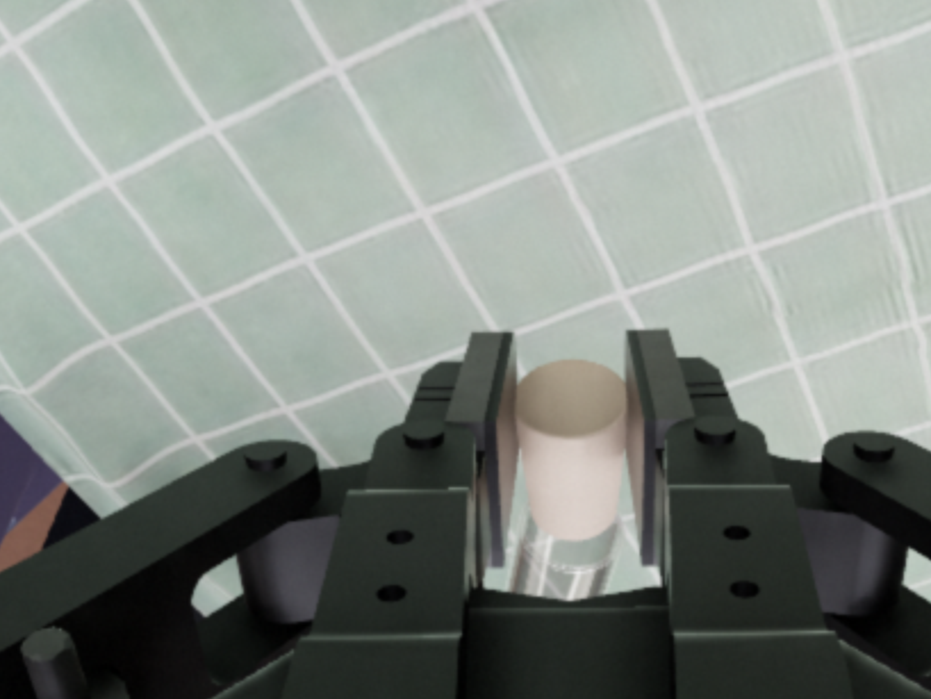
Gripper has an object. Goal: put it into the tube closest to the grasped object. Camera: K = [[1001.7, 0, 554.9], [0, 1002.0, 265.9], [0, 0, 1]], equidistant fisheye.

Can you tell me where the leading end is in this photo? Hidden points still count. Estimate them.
[574, 508]
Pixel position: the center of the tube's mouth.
[572, 525]
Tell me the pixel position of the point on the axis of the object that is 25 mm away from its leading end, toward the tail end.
[571, 408]
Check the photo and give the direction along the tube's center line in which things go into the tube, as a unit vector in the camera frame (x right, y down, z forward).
[-0.15, 0.79, 0.60]
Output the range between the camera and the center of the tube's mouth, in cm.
18.2 cm
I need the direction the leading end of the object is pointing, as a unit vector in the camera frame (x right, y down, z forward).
[0.03, 0.81, 0.59]
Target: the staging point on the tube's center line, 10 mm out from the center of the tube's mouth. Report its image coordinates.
[581, 490]
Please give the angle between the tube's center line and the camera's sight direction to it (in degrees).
39°
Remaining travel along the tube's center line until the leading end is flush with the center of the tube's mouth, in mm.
3.0 mm
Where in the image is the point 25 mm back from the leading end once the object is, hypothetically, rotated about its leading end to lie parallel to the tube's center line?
[598, 412]
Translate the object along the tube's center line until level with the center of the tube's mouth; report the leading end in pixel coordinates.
[571, 518]
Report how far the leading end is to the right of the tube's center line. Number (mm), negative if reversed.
-0.5
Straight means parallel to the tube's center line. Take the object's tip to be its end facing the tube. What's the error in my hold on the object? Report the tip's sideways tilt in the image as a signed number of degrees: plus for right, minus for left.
10°
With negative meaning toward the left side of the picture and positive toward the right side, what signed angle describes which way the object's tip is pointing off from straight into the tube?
+10°
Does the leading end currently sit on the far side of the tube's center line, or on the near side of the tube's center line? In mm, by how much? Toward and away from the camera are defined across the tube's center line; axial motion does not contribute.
Far side, 1.5 mm
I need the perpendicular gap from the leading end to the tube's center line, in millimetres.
1.6 mm
